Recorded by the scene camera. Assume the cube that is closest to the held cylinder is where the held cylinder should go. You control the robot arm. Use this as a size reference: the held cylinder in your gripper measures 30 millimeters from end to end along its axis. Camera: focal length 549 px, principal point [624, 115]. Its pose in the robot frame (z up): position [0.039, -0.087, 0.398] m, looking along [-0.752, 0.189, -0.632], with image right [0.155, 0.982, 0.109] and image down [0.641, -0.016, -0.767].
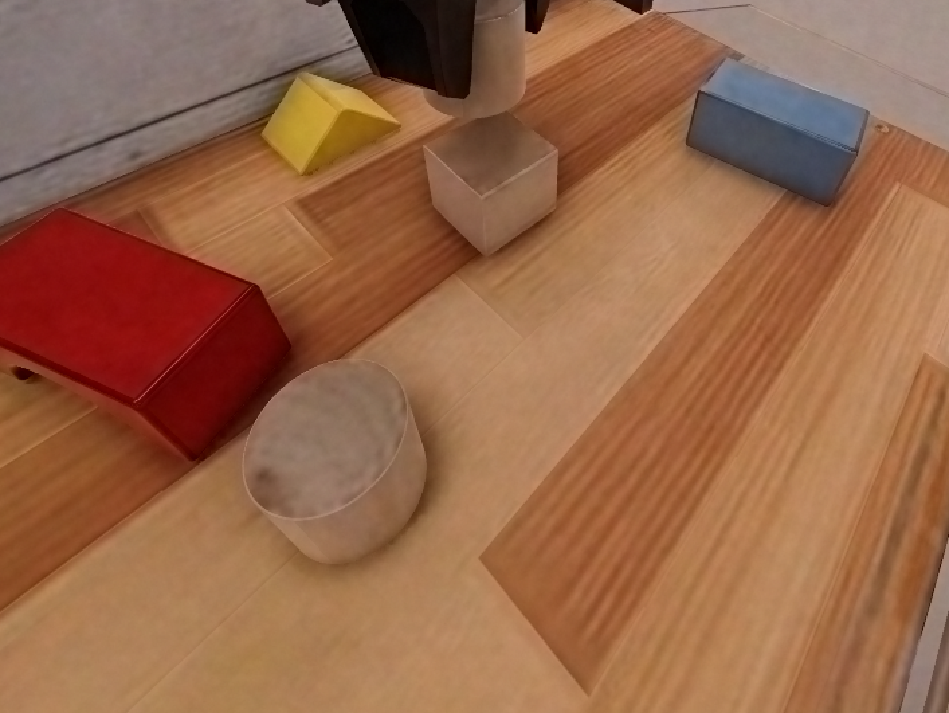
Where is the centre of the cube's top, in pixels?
[491, 146]

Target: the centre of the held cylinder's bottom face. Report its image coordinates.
[475, 87]

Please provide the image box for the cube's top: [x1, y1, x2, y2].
[420, 103, 559, 197]

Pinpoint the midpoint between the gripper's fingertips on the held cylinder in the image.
[473, 48]

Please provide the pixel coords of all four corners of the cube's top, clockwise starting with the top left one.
[420, 143], [500, 103], [559, 148], [480, 197]

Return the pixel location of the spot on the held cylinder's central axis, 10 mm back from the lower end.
[473, 58]

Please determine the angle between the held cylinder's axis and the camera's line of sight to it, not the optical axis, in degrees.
54

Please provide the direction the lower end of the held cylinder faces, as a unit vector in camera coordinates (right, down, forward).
[-0.11, 0.77, 0.63]

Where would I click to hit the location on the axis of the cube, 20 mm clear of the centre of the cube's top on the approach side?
[488, 95]

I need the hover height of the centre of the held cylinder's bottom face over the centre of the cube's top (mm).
19.5

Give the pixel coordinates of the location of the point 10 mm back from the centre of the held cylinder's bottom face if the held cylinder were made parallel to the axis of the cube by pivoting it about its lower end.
[473, 58]

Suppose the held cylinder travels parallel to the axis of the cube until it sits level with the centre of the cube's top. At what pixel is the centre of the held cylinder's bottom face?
[479, 137]

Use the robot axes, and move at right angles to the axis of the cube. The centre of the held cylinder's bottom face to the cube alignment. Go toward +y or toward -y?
+y

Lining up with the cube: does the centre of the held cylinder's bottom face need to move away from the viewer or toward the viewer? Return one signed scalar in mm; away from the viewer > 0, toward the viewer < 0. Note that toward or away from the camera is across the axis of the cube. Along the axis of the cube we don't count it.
-4.7

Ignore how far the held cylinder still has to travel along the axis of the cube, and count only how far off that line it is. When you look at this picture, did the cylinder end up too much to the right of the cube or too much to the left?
left

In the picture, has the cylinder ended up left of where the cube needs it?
Yes

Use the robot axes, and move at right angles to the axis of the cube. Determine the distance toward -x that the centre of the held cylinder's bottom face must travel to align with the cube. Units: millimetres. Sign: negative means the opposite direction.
-4.4

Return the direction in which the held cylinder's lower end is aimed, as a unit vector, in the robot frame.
[0.01, 0.00, -1.00]

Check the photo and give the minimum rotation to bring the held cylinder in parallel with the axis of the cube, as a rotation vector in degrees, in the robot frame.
[0, 0, 0]
